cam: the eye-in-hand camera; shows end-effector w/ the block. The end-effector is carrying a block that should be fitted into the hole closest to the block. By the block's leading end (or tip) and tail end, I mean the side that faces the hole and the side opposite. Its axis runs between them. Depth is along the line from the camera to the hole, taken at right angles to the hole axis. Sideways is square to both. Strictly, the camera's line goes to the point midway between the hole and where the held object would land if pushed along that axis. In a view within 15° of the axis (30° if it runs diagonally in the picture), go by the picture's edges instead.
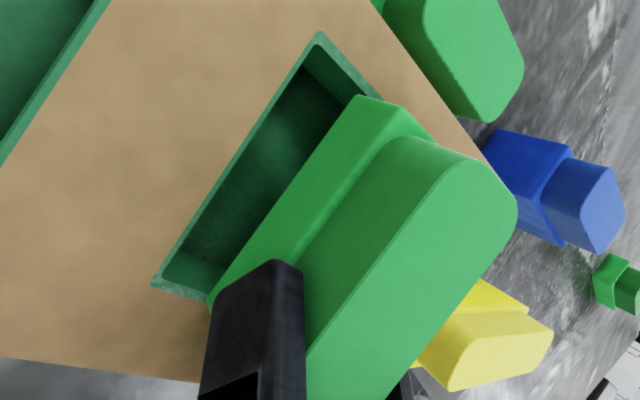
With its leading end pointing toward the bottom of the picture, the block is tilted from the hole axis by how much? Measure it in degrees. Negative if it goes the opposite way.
-5

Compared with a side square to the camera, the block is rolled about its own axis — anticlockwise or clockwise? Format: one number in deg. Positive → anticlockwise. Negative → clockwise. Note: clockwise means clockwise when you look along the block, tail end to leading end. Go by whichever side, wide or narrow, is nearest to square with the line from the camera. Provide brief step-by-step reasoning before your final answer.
Across its leading end, its midline runs from [253, 318] to [394, 129]
Square to the camera, that would run from [237, 311] to [405, 142]
So it's rolled about 11° anticlockwise
=> +11

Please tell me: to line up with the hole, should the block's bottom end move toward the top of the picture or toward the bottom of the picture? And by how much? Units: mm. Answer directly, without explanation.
1.6 mm up

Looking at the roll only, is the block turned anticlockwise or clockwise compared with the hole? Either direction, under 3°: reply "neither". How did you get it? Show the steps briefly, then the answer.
Across its leading end, its midline runs from [253, 318] to [394, 129]
Matched to the hole, that would run from [254, 319] to [394, 128]
So it's rolled about 0°
=> neither

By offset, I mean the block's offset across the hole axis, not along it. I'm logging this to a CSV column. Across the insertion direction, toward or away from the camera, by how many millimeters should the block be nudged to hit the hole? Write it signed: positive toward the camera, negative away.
12.7

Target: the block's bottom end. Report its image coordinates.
[322, 225]

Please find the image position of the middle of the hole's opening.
[287, 191]

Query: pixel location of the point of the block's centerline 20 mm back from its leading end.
[361, 264]

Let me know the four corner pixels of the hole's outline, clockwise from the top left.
[316, 41], [391, 121], [264, 311], [158, 277]

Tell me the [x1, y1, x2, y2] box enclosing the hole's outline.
[158, 41, 391, 311]

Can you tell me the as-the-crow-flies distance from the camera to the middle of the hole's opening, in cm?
9.6 cm

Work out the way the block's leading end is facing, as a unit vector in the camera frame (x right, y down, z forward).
[-0.42, -0.38, 0.82]

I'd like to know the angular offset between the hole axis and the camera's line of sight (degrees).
35

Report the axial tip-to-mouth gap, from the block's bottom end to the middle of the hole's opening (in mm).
4.4

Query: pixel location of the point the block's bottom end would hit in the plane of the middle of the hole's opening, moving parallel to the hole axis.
[314, 219]

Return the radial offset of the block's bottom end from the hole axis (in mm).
12.8
